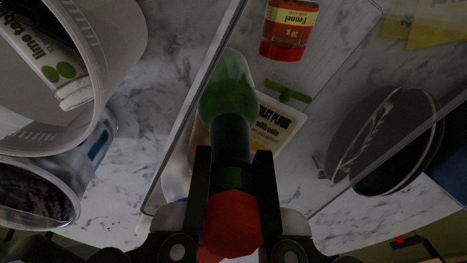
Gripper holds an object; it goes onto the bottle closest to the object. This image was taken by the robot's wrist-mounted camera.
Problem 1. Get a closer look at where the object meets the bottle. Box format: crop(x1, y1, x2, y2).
crop(180, 163, 280, 263)
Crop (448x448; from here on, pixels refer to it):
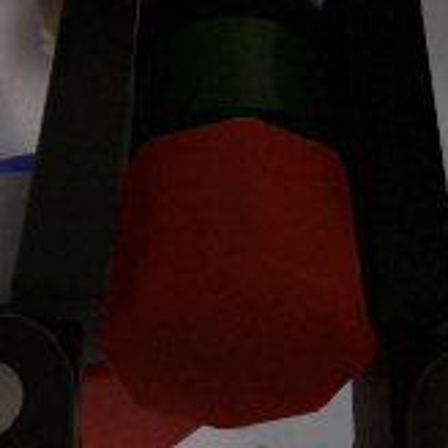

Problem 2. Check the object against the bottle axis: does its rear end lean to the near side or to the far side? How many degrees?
Near side, 6°

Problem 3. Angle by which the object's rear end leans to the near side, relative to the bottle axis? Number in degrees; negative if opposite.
6

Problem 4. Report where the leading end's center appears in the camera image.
(232, 209)

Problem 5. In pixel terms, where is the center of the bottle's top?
(236, 171)

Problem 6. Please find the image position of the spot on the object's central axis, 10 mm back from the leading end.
(235, 303)

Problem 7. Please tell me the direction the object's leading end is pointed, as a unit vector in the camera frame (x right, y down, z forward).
[-0.03, -0.48, 0.87]

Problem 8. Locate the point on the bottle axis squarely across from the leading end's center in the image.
(238, 210)

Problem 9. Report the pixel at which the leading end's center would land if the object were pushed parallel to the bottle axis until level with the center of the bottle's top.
(230, 170)
